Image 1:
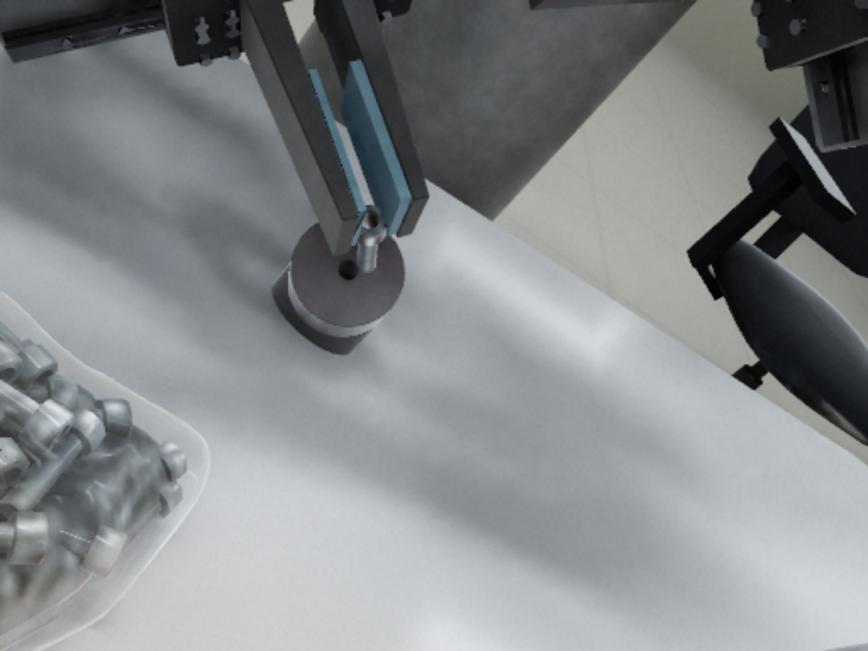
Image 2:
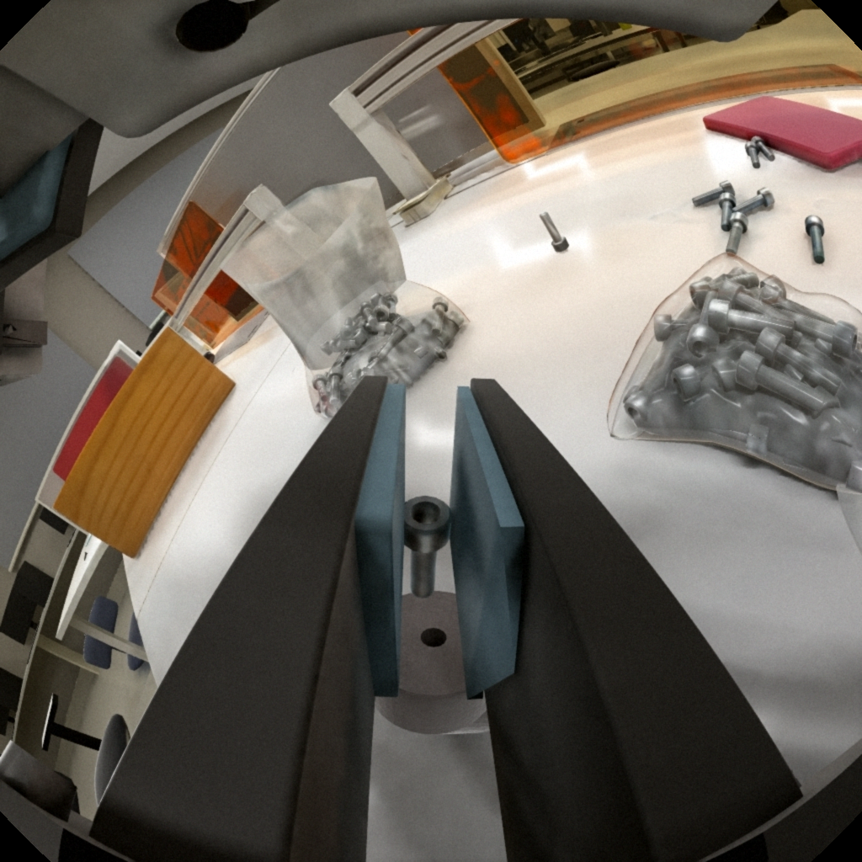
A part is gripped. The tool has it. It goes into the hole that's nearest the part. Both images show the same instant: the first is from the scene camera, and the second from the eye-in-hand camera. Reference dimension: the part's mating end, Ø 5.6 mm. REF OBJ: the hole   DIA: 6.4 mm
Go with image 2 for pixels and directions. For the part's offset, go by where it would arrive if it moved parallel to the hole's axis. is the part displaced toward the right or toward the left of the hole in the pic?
toward the left

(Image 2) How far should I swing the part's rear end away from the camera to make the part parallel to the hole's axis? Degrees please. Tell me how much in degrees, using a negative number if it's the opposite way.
+15

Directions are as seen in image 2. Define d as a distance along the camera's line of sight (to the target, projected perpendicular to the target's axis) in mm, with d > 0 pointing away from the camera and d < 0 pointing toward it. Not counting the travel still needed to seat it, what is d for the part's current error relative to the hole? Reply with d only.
2.6

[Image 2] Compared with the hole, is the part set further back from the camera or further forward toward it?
Further back

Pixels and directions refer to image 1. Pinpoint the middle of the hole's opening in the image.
(348, 270)

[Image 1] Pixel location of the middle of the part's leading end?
(366, 264)

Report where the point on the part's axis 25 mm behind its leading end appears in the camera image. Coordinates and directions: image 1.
(369, 221)

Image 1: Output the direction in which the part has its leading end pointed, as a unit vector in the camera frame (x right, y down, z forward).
[-0.10, 0.40, 0.91]

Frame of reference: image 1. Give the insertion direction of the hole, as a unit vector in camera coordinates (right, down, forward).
[-0.20, 0.17, 0.97]

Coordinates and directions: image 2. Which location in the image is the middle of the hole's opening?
(433, 637)

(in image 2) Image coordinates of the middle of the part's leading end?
(422, 589)

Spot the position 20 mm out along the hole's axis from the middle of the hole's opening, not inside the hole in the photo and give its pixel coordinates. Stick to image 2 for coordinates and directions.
(436, 578)

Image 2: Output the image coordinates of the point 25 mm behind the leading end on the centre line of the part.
(425, 516)

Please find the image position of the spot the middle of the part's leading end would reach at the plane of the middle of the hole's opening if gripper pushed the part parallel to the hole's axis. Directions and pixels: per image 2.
(421, 629)

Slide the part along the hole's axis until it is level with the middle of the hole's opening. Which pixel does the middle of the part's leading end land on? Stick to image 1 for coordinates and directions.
(360, 275)
